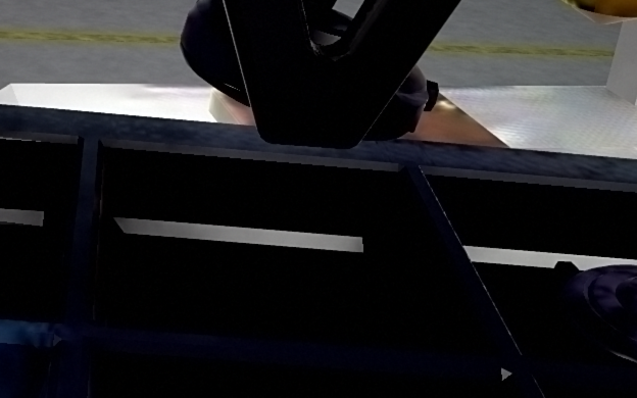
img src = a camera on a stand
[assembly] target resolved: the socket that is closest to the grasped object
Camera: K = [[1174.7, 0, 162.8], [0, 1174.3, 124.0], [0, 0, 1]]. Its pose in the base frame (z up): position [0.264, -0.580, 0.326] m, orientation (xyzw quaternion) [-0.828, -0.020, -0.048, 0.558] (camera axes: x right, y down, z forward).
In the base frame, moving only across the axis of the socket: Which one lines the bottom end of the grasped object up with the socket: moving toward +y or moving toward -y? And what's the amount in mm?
0 mm
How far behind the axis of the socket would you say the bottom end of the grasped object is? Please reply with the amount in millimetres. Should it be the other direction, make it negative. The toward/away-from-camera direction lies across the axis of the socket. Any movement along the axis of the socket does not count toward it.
0
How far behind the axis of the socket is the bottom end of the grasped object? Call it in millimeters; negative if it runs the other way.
0
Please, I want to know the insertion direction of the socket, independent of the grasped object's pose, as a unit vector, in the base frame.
[0.00, 0.00, -1.00]
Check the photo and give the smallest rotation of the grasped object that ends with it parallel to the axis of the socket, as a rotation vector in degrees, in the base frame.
[1, -11, 0]
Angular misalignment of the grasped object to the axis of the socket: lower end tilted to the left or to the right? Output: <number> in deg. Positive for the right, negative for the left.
-11
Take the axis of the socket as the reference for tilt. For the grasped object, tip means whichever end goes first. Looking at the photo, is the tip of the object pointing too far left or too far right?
It's pointing too far left.
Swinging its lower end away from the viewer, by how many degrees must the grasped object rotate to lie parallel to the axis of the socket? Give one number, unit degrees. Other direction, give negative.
3
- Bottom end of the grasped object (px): [293, 88]
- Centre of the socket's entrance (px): [270, 231]
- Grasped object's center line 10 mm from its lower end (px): [314, 31]
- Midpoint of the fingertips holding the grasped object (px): [283, 91]
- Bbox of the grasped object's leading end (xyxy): [176, 38, 410, 145]
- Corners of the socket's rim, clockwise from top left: [100, 138], [402, 164], [501, 356], [86, 324]
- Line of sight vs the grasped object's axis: 74 degrees
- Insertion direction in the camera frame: [-0.10, 0.92, 0.37]
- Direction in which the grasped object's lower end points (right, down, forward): [-0.30, 0.89, 0.34]
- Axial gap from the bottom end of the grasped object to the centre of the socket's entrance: 26 mm
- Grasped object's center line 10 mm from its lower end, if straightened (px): [302, 29]
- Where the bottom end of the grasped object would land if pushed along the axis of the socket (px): [271, 231]
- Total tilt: 11 degrees
